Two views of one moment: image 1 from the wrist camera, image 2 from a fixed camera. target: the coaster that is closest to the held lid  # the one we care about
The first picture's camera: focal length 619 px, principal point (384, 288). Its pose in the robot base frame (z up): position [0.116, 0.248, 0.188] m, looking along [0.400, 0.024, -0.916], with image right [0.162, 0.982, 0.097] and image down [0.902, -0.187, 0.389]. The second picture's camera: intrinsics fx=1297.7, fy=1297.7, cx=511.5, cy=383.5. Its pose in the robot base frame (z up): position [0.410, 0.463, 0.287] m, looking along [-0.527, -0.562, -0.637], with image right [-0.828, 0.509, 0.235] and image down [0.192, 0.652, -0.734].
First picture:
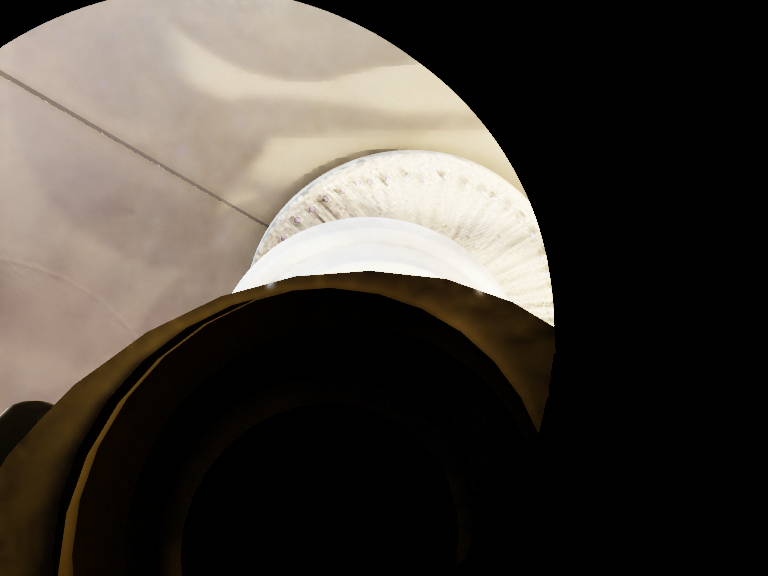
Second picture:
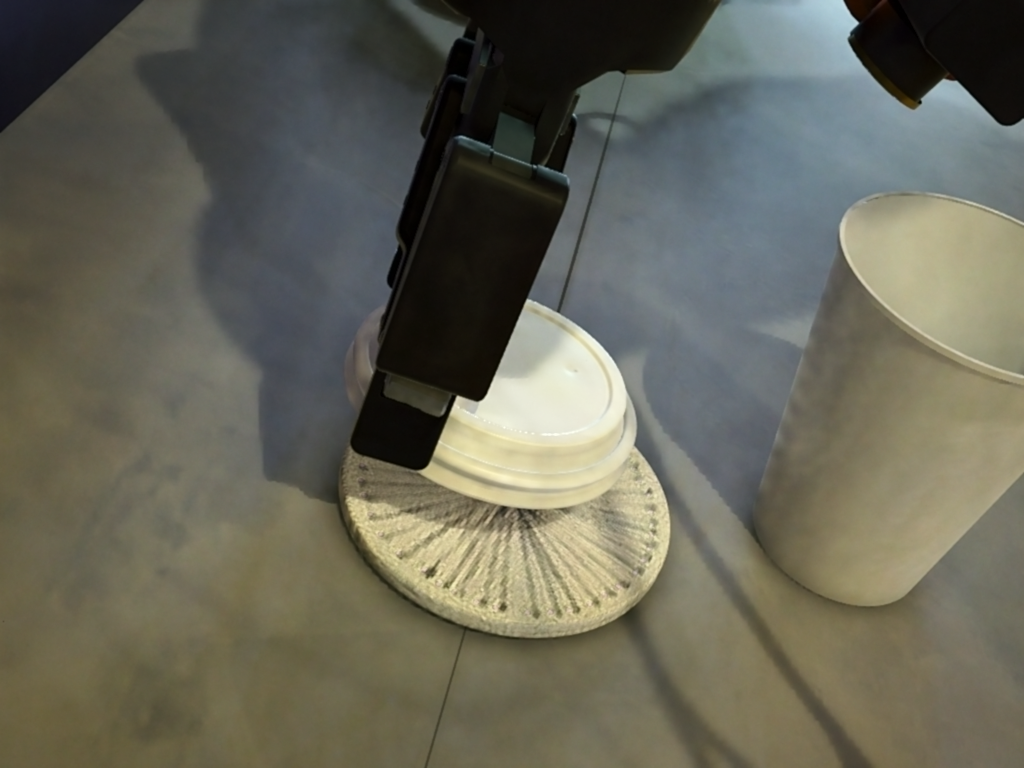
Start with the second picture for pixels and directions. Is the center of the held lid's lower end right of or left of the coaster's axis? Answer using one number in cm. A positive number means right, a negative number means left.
-1.4

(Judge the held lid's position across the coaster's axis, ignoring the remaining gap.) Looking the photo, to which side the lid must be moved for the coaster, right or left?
Right

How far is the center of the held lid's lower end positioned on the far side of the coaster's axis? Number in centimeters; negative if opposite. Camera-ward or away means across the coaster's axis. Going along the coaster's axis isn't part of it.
0.8

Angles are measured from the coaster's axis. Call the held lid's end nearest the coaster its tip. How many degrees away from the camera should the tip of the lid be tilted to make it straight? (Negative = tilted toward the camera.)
6°

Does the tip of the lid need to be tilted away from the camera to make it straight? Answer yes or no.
yes
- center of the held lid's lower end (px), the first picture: (369, 371)
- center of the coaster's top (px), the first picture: (408, 315)
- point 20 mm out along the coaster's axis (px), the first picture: (417, 344)
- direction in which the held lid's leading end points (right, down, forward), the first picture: [-0.05, -0.27, 0.96]
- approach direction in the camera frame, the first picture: [-0.10, -0.39, 0.92]
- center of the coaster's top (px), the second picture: (509, 487)
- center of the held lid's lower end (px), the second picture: (489, 403)
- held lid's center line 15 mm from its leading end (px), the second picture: (506, 364)
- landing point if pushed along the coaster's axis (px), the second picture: (473, 456)
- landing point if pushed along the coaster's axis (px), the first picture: (363, 335)

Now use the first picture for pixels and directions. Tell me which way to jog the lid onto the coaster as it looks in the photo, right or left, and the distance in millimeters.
Right, 16 millimeters

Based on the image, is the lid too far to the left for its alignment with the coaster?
Yes
